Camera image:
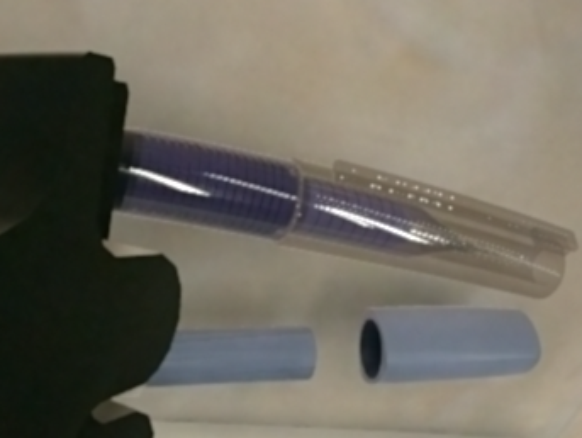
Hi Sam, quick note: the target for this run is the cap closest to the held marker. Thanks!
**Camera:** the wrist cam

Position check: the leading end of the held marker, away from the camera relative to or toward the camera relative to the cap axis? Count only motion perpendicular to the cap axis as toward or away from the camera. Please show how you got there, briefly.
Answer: Leading end at (305, 352), cap at (370, 349)
Gap along the axis ≈ 9.8 mm
Pushed straight in, it lands at (360, 350)
Its miss has a component of 10.1 px away from the camera
Scale that way ≈ 2.09 px/mm
Offset = 10.1 / 2.09 = 4.8 mm
=> Away
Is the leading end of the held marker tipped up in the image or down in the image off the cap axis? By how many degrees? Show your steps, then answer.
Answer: Leading end at (305, 352)
20 mm back along its center line: (188, 356)
If it were straight, that would be at (186, 357)
The difference has a component of 1.0 px up in the image
At about 6.27 px/mm, that's 1.0 / 6.27 = 0.2 mm
Its tail end leans asin(0.2 / 20) = 1° that way, so its leading end points down in the image
=> 1 degree down
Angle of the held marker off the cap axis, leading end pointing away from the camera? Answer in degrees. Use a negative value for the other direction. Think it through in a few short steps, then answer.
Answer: If it were straight, the held marker would be seen about 74° from end-on
It's seen about 67° from end-on
Its tail end leans 74 - 67 = 7° toward the camera, so its leading end points away from the camera
=> 7
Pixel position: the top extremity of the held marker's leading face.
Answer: (304, 325)
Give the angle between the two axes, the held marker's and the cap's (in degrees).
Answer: 7
